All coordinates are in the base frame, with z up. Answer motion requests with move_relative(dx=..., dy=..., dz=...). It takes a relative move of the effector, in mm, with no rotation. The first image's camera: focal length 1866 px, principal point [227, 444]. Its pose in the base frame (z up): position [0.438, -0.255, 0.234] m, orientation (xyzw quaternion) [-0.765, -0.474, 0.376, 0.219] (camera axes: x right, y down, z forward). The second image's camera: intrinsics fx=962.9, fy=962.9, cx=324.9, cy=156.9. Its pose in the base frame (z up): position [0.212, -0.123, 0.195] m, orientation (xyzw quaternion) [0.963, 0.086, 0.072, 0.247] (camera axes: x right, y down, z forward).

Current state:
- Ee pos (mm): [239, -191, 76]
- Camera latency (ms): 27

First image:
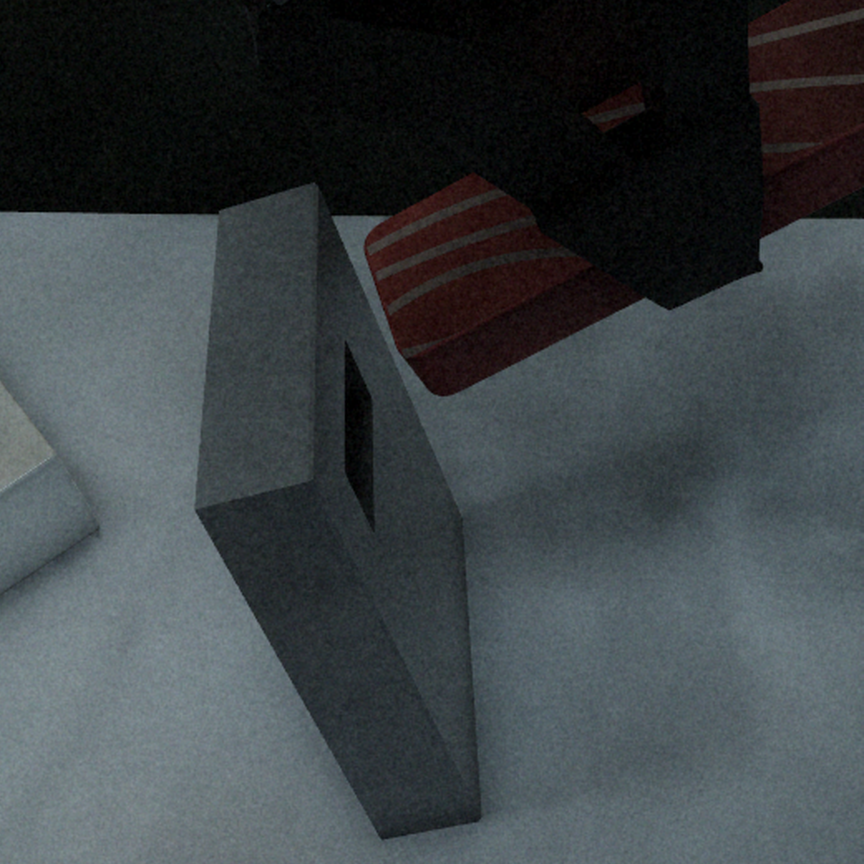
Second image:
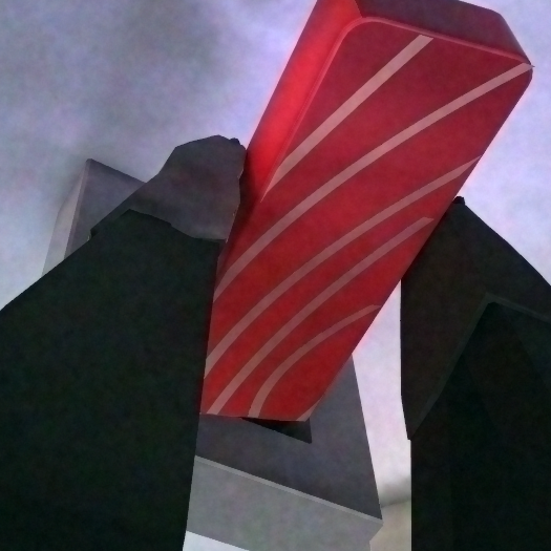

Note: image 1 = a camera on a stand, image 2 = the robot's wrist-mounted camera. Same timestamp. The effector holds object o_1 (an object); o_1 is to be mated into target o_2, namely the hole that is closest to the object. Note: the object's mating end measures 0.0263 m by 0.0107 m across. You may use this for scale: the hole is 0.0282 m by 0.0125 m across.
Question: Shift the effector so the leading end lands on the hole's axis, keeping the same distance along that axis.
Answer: move_relative(dx=8, dy=-3, dz=-12)
